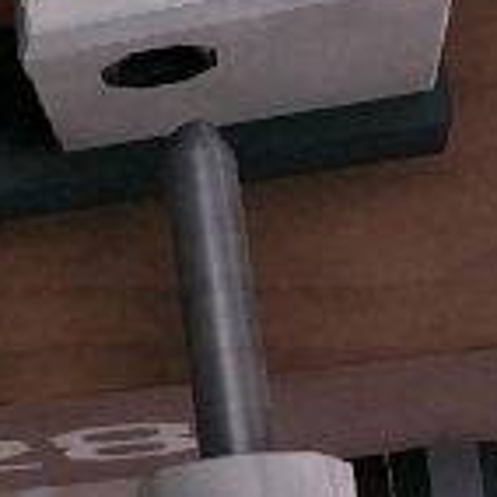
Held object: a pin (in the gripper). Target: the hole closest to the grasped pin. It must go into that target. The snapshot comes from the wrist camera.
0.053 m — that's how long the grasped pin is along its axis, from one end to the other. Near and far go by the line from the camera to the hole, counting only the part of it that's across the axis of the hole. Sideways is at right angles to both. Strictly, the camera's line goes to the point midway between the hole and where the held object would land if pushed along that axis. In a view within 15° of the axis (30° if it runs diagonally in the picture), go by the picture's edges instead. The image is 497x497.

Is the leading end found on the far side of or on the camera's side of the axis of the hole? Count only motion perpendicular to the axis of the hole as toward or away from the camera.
far side

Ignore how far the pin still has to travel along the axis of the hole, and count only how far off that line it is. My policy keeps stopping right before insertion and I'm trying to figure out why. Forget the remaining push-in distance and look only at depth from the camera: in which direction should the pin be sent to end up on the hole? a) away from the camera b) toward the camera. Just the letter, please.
b

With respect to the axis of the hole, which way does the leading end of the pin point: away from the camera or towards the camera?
away

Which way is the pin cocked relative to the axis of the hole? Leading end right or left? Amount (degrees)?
left, 1°
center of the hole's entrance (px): (158, 66)
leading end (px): (193, 125)
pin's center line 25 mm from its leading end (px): (238, 457)
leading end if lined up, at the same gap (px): (164, 118)
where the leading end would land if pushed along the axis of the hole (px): (187, 74)
